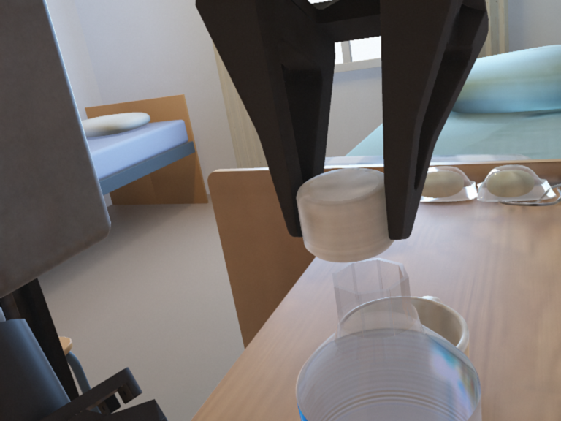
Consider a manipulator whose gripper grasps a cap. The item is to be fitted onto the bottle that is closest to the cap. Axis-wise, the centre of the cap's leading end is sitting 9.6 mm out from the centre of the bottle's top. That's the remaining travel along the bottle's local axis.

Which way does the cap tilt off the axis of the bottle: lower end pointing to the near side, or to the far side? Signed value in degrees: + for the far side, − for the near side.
7
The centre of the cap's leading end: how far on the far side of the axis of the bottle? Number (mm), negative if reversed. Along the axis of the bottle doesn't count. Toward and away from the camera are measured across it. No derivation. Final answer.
6.0
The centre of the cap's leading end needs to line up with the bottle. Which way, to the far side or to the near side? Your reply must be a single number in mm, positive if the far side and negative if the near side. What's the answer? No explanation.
-6.0
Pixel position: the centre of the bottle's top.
(368, 274)
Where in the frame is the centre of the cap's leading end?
(350, 240)
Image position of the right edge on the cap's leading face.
(394, 234)
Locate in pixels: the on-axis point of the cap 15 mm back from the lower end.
(344, 197)
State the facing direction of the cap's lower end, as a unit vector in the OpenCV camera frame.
[0.19, 0.88, 0.43]
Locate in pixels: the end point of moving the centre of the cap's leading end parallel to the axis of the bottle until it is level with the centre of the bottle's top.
(354, 267)
